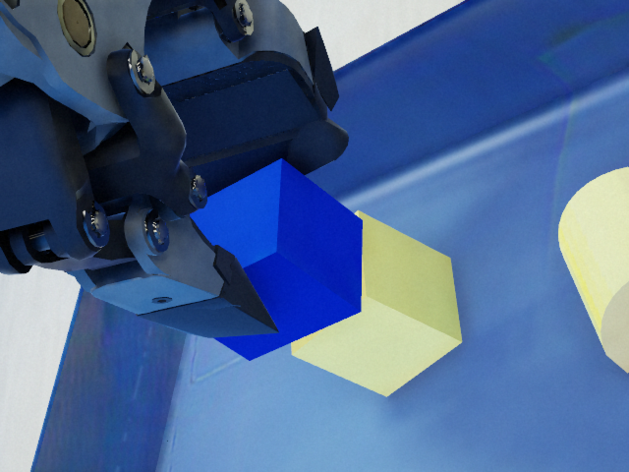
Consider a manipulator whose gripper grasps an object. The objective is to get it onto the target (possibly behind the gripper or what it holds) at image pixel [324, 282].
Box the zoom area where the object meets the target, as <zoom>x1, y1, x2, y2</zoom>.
<zoom>140, 110, 470, 440</zoom>
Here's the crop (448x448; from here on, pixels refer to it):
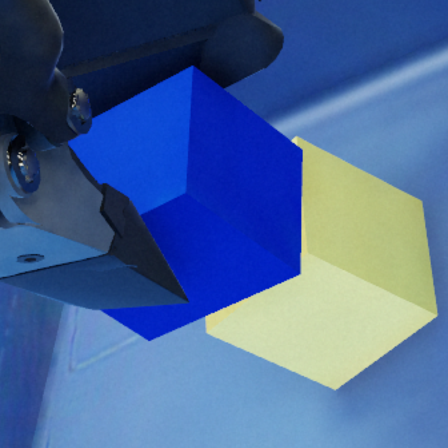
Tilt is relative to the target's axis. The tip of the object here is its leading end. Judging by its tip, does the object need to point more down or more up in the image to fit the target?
up
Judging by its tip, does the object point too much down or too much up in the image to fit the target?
down
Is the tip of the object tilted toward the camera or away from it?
away
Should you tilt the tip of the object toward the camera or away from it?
toward
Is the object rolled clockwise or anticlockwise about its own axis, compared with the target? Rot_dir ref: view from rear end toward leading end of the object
Clockwise
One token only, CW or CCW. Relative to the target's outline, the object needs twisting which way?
CCW
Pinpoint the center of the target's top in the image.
(250, 234)
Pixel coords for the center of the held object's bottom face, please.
(225, 245)
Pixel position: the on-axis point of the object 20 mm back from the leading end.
(151, 194)
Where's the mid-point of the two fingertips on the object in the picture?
(148, 212)
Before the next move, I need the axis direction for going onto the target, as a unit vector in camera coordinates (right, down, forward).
[0.77, 0.39, 0.50]
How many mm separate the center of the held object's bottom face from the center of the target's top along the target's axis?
4.2 mm
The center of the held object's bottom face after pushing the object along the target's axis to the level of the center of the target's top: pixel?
(243, 254)
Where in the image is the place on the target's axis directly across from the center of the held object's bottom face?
(233, 225)
